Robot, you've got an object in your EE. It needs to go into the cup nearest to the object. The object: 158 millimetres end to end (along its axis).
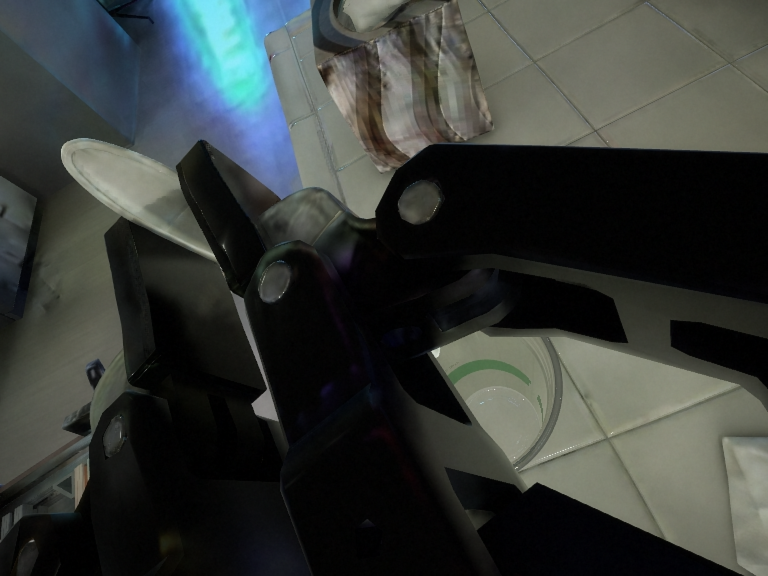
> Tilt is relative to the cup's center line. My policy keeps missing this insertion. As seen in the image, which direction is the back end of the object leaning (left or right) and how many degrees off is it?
Left, 4 degrees

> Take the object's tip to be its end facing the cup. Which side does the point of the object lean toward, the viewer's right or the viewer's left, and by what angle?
The viewer's right, 4°

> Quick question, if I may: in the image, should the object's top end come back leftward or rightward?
It should come back 4° rightward.

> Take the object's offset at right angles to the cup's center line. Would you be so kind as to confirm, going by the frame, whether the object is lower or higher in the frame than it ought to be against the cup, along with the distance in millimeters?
Higher, 1.7 mm

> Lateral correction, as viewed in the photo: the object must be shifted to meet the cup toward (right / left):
Right

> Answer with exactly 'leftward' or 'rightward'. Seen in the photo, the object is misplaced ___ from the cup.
leftward

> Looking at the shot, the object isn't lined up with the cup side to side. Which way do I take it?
Right

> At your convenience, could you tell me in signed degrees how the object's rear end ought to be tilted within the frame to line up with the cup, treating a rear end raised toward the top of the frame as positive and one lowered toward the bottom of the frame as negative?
+7°
